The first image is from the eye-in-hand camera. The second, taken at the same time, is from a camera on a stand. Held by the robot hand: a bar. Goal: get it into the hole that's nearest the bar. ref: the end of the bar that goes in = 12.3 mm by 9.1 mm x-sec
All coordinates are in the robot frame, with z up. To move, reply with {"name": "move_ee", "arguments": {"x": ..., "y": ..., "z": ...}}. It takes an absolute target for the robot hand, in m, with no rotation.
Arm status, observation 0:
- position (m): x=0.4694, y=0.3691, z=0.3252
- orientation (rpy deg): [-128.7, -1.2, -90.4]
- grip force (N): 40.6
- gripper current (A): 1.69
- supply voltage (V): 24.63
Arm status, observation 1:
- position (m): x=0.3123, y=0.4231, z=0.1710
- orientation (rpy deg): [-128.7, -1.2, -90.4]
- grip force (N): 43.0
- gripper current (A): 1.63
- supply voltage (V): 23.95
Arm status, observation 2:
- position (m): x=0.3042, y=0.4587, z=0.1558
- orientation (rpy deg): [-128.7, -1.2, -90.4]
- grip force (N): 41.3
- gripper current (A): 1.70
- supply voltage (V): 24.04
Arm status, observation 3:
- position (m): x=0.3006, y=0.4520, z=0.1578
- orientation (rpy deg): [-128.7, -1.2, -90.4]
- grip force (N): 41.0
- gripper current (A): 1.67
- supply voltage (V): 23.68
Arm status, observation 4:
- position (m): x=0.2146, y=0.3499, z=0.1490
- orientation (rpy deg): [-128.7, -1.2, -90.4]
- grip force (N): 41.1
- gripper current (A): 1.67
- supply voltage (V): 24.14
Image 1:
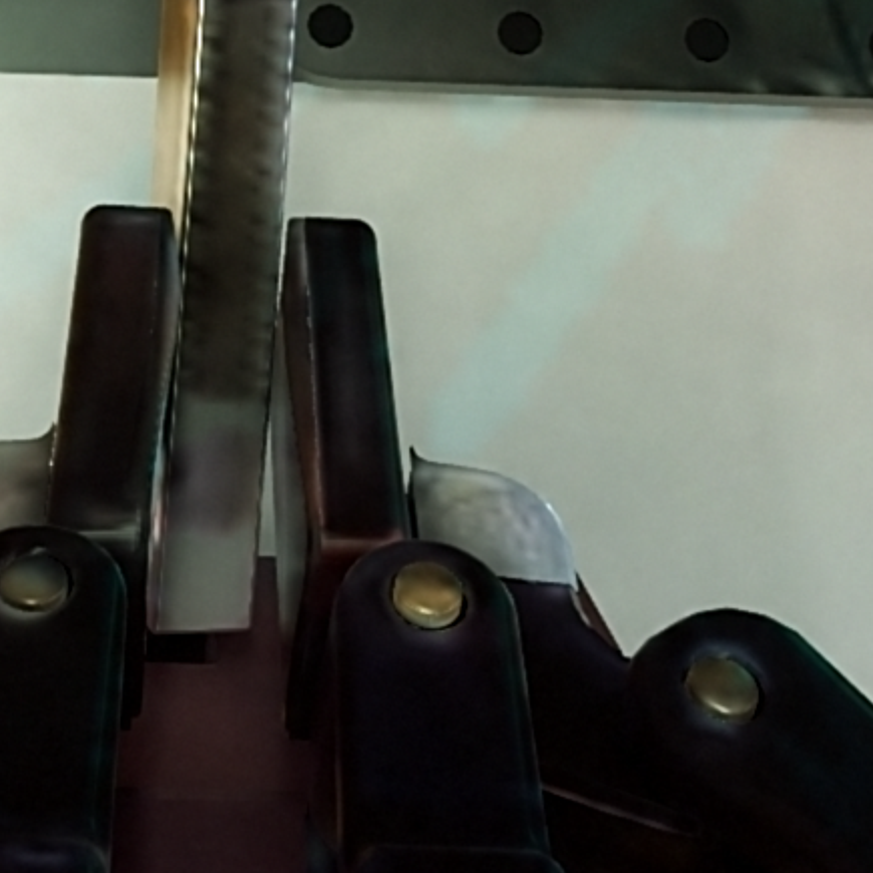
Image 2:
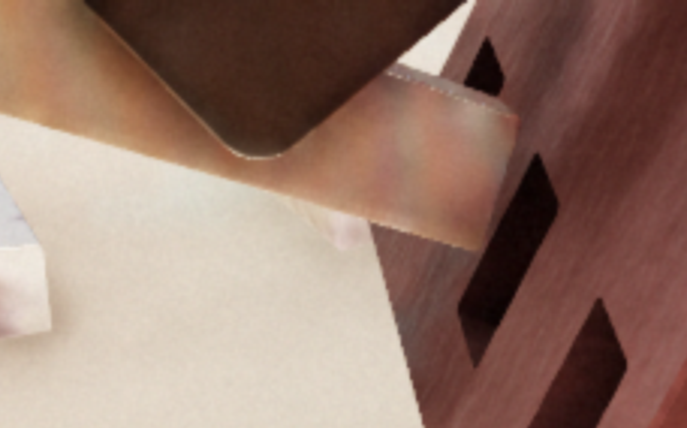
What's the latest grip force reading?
41.1 N
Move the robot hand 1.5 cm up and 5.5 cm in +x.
{"name": "move_ee", "arguments": {"x": 0.2696, "y": 0.3499, "z": 0.1640}}
